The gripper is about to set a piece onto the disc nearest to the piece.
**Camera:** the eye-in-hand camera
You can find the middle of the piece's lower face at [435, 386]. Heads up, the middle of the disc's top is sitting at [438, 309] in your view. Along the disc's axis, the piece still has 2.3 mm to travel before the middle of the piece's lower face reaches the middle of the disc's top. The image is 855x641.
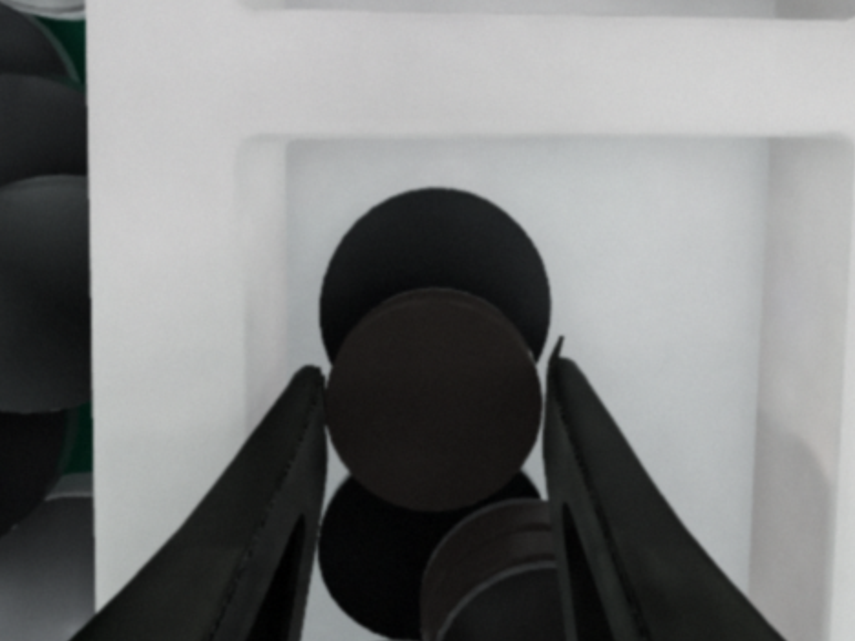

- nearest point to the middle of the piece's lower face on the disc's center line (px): [439, 314]

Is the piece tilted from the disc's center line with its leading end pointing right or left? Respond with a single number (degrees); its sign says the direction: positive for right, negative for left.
5
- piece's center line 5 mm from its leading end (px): [434, 401]
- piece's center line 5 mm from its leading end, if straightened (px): [436, 400]
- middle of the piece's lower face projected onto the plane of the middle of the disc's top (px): [434, 380]
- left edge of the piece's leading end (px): [335, 401]

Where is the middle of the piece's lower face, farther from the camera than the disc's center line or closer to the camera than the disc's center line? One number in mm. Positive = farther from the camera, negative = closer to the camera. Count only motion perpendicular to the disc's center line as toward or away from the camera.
12

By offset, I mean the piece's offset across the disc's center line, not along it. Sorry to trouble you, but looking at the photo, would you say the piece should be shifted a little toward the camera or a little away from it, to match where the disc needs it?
toward
